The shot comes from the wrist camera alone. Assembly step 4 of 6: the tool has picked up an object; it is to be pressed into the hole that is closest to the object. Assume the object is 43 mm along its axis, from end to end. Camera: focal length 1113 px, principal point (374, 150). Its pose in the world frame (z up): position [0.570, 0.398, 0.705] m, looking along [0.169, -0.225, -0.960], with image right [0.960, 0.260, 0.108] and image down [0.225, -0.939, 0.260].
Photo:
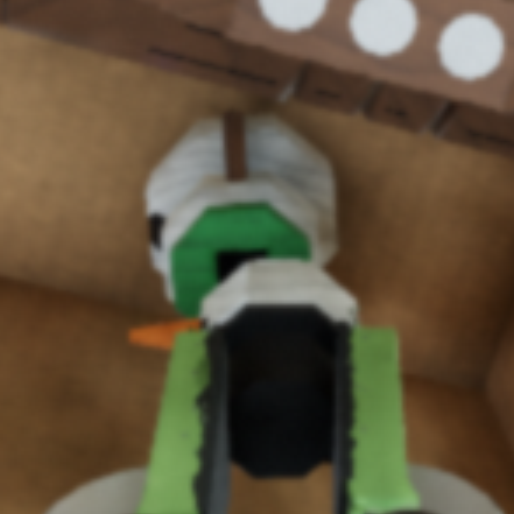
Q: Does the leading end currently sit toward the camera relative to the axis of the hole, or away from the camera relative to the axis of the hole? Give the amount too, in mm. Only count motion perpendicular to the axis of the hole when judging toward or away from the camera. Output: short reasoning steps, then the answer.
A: Leading end at (278, 271), hole at (242, 276)
Gap along the axis ≈ 6.5 mm
Pushed straight in, it lands at (277, 258)
Its miss has a component of 17.0 px toward the camera
Scale that way ≈ 5.24 px/mm
Offset = 17.0 / 5.24 = 3.2 mm
Answer: toward, 3.2 mm
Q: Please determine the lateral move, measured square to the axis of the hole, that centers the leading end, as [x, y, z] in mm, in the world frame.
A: [-5.2, -4.8, 0.0]
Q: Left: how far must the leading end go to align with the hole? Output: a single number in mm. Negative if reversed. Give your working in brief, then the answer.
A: Leading end at (278, 271), hole at (242, 276)
Gap along the axis ≈ 6.5 mm
Pushed straight in, it lands at (277, 258)
Its miss has a component of 35.3 px right
Scale that way ≈ 5.62 px/mm
Offset = 35.3 / 5.62 = 6.3 mm
Answer: +6.3
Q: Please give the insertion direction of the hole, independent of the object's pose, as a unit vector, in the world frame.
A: [0.00, 0.00, -1.00]
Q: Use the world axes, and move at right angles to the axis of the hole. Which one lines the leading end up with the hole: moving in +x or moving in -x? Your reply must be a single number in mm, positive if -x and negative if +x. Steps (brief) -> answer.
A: Move right ≈ -6.3 mm, along [0.97, 0.26, 0.00]
Move away from the camera ≈ 3.2 mm, along [0.26, -0.97, 0.00]
x: -6.3 × 0.97 + 3.2 × 0.26 = -5.3 mm
Answer: +5.3
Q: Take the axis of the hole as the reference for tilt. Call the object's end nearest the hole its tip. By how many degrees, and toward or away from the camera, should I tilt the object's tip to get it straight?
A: 9 degrees, away from the camera.
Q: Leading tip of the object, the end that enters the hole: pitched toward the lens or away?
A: Toward the lens
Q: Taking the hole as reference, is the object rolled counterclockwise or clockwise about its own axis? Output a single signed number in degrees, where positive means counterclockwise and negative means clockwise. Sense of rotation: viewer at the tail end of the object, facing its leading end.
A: -5
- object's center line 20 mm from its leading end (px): (278, 337)
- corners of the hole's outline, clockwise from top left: (210, 252), (269, 247), (273, 300), (215, 305)
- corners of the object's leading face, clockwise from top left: (258, 254), (298, 254), (297, 288), (258, 288)
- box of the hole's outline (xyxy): [210, 247, 273, 305]
